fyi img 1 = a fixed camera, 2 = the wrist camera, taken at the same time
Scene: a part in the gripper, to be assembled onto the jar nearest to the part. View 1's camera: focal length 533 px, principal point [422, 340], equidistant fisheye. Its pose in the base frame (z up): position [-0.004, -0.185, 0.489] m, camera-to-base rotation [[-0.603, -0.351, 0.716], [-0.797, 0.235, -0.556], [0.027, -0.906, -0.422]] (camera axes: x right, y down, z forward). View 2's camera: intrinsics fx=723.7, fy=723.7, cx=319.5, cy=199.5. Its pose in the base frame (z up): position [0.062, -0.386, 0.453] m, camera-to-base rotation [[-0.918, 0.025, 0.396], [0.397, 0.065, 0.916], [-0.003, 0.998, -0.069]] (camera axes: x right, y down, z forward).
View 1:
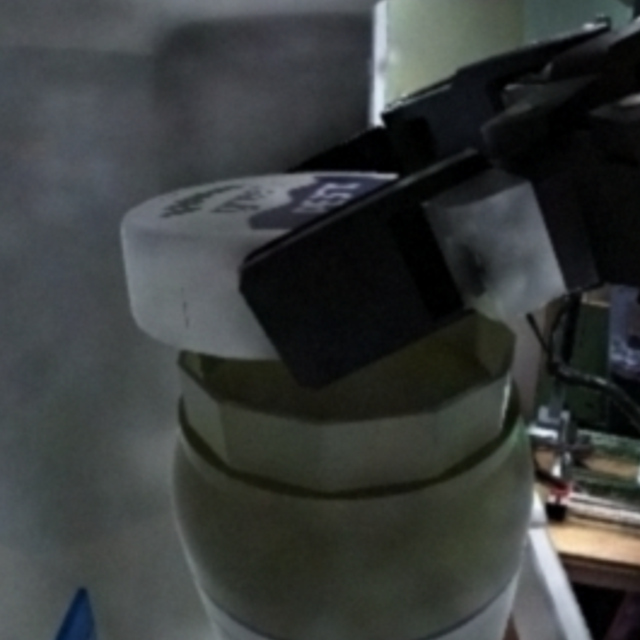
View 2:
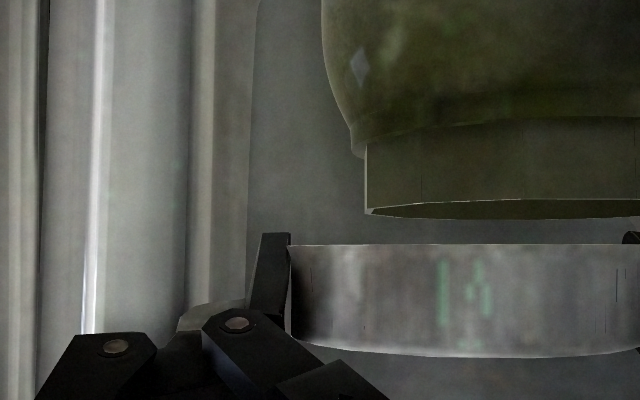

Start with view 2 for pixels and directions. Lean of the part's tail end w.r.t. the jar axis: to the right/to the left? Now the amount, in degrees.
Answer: 0 deg
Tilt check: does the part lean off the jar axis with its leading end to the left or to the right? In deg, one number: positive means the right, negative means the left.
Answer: 0
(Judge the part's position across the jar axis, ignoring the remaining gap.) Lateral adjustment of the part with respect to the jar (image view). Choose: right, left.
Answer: Right
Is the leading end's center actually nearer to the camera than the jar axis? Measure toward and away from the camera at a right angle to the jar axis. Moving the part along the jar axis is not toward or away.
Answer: No
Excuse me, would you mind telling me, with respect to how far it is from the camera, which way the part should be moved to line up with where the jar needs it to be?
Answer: Nearer the camera
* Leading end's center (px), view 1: [305, 280]
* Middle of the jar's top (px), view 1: [346, 328]
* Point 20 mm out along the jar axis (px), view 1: [343, 231]
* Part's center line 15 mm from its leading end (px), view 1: [302, 212]
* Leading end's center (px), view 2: [459, 244]
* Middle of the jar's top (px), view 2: [527, 213]
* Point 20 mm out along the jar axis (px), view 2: [528, 311]
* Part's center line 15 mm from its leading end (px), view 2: [460, 314]
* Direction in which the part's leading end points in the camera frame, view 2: [0.00, -1.00, 0.07]
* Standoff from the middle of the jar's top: 6.4 mm
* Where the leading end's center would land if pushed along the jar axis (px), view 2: [459, 214]
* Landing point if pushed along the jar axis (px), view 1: [307, 308]
